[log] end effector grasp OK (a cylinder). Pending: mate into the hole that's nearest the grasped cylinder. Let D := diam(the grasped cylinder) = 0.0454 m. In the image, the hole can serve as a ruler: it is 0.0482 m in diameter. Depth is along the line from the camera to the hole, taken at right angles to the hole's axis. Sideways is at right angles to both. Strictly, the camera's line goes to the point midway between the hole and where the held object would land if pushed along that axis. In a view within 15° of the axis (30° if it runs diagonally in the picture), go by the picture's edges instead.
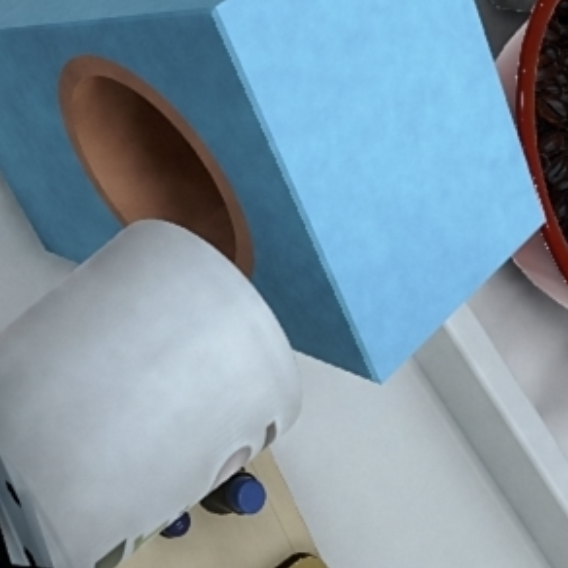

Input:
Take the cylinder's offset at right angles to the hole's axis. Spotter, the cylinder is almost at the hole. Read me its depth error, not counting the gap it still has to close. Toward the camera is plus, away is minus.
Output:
+10.5 mm

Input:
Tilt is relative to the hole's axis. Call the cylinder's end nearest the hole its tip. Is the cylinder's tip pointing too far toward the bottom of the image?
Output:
Yes

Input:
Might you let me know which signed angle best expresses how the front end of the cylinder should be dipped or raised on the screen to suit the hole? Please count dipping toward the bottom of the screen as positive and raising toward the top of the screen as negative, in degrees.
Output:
-2°

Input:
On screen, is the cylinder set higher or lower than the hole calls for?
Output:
lower

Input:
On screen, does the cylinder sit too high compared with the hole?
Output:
No

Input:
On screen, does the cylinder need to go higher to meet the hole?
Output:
Yes

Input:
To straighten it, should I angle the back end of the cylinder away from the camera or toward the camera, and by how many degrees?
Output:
Away from the camera, 7 degrees

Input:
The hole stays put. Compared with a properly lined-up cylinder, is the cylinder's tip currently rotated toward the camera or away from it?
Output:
The tip is rotated 7° away from the camera.
